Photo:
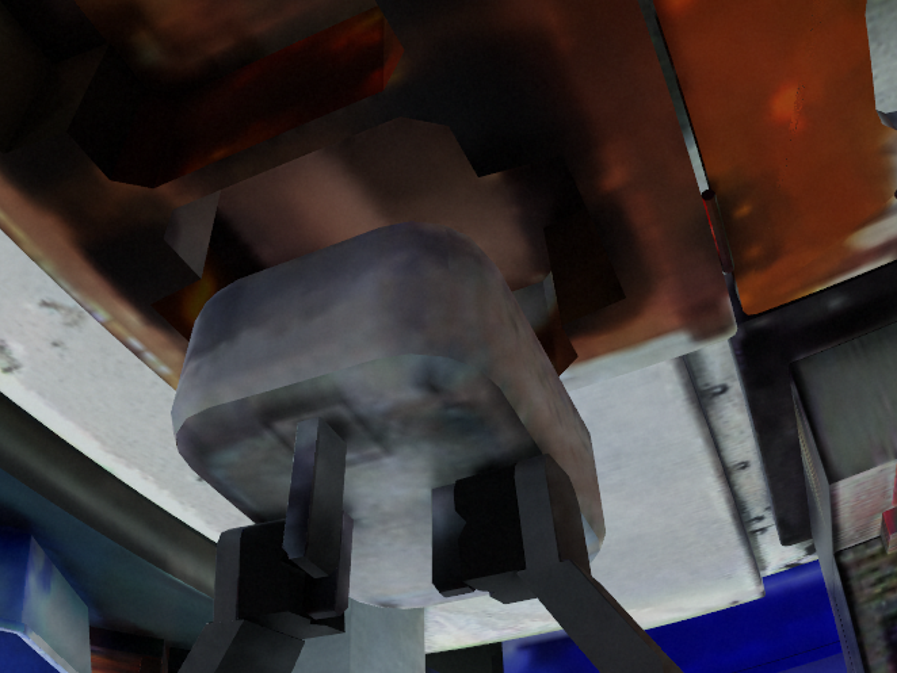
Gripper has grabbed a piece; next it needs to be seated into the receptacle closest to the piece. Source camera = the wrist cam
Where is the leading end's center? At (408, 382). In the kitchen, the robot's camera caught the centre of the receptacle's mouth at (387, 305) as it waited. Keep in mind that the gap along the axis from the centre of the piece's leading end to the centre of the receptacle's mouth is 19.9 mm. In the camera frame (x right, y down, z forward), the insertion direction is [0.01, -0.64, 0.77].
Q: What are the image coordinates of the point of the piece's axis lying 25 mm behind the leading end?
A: (407, 492)
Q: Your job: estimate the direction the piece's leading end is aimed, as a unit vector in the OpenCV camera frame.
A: [0.03, -0.58, 0.81]
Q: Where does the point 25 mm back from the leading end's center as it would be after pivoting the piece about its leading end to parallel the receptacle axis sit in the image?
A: (410, 497)
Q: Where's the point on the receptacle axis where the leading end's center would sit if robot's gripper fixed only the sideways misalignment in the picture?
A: (387, 384)
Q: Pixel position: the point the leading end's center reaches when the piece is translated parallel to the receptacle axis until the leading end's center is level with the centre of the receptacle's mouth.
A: (407, 304)
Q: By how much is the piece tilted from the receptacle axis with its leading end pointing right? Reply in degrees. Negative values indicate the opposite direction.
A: +1.4
